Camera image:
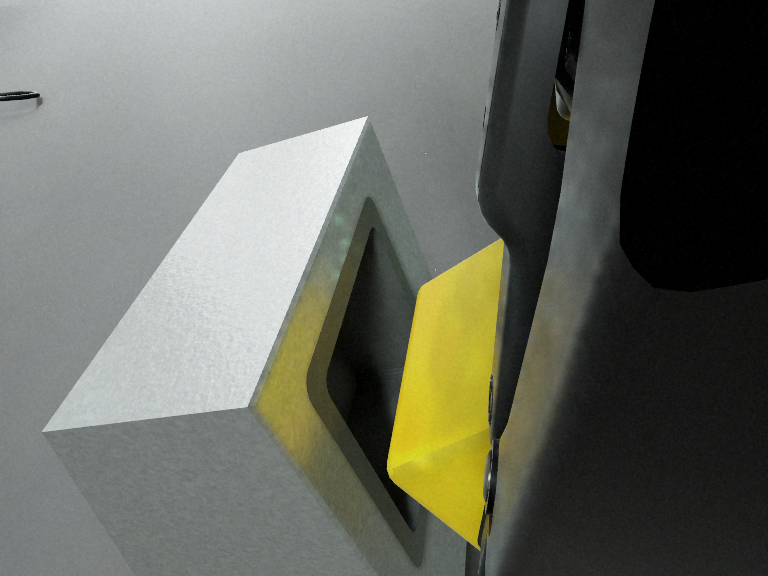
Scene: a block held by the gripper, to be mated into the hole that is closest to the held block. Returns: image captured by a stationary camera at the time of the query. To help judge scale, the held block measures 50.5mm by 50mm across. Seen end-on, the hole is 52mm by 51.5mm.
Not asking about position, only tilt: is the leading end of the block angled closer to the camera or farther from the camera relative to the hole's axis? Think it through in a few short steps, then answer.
If it were straight, the block would be seen about 77° from end-on
It's seen about 61° from end-on
Its back end leans 77 - 61 = 16° closer to the camera, so its leading end points farther from the camera
Answer: farther
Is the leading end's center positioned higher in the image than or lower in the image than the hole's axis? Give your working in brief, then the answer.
Leading end at [478, 439], hole at [393, 374]
Gap along the axis ≈ 19.6 mm
Pushed straight in, it lands at [389, 447]
Its miss has a component of 71.5 px down in the image
Scale that way ≈ 4.58 px/mm
Offset = 71.5 / 4.58 = 15.6 mm
Answer: lower
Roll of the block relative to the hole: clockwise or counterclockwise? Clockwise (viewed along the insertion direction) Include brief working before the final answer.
Across its leading end, its midline runs from [399, 367] to [546, 501]
Matched to the hole, that would run from [398, 370] to [546, 498]
So it's rolled about 2° clockwise
Answer: clockwise
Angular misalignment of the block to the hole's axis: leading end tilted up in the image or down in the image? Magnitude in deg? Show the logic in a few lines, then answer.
Leading end at [478, 439]
10 mm back along its center line: [519, 422]
If it were straight, that would be at [527, 435]
The difference has a component of 14.0 px up in the image
At about 5.24 px/mm, that's 14.0 / 5.24 = 2.7 mm
Its back end leans asin(2.7 / 10) = 16° that way, so its leading end points down in the image
Answer: down, 16°
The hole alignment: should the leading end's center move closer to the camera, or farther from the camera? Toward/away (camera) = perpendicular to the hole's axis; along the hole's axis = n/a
farther
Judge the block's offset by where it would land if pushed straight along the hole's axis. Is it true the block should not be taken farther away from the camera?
No
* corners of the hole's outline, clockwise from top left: [373, 221], [436, 368], [415, 538], [322, 385]
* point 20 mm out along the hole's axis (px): [478, 363]
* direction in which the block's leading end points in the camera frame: [-0.73, 0.46, 0.51]
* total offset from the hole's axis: 17.4 mm
